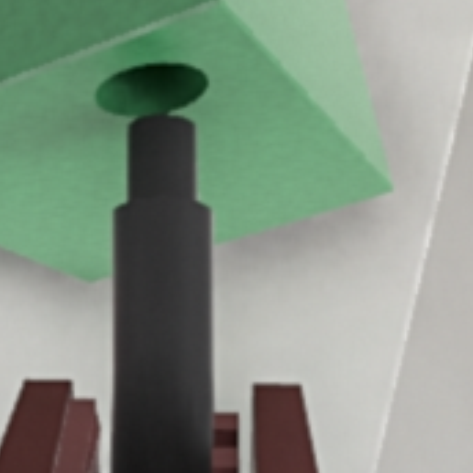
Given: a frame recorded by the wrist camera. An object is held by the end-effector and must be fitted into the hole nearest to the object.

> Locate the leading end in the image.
x=161, y=128

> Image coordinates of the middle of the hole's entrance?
x=152, y=90

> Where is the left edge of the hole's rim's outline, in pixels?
x=94, y=100

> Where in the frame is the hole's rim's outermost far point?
x=156, y=115

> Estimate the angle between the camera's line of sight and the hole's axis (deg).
63

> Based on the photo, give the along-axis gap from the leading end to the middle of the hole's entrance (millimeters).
3.1

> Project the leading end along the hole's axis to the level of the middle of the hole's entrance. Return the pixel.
x=157, y=100

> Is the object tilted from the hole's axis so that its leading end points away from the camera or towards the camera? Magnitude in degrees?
1° towards

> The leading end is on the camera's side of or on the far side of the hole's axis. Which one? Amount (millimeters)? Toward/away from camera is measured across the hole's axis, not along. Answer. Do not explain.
2.3 mm to the far side

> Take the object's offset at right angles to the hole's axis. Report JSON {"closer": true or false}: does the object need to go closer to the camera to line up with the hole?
{"closer": true}

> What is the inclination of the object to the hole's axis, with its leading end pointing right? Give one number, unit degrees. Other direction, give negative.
8

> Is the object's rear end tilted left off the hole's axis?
Yes
